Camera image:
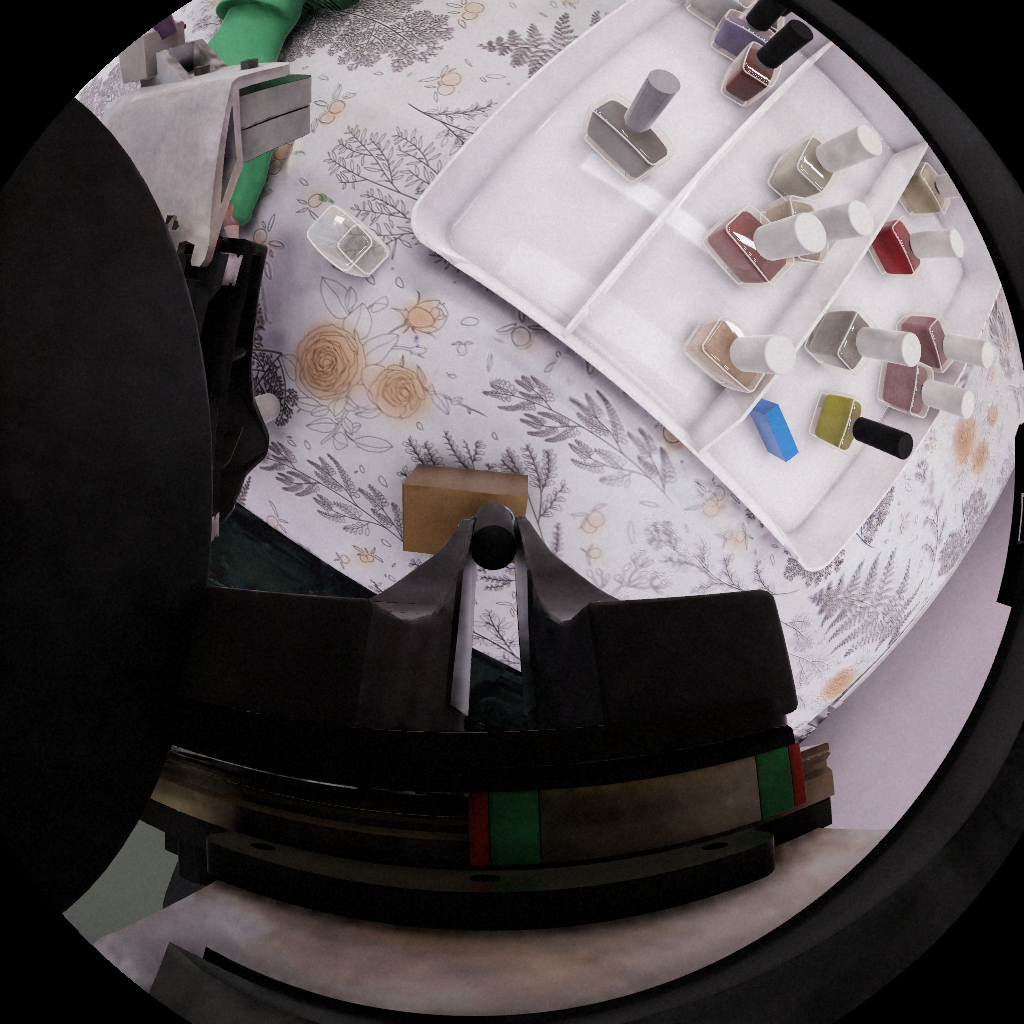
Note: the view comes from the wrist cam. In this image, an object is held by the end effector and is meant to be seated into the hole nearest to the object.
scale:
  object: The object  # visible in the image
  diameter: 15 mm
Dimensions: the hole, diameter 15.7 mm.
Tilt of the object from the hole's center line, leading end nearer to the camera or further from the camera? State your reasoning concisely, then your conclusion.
If it were straight, the object would be seen about 25° from end-on
It's seen about 14° from end-on
Its back end leans 25 - 14 = 11° nearer to the camera, so its leading end points further from the camera
Answer: Further
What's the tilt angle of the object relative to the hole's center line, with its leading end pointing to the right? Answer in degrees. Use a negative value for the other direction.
-3
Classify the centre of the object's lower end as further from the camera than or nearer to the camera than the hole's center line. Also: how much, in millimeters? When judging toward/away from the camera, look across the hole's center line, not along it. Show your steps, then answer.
Leading end at [492, 521], hole at [496, 521]
Gap along the axis ≈ 18.7 mm
Pushed straight in, it lands at [496, 503]
Its miss has a component of 18.1 px nearer to the camera
Scale that way ≈ 2.05 px/mm
Offset = 18.1 / 2.05 = 8.8 mm
Answer: Nearer, 8.8 mm
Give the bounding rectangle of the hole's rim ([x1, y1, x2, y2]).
[479, 505, 513, 537]
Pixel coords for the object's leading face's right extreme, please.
[511, 523]
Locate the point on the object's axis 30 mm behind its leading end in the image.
[493, 542]
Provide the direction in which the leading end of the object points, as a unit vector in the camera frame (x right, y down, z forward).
[-0.05, -0.22, 0.97]
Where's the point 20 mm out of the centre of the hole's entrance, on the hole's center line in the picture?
[493, 542]
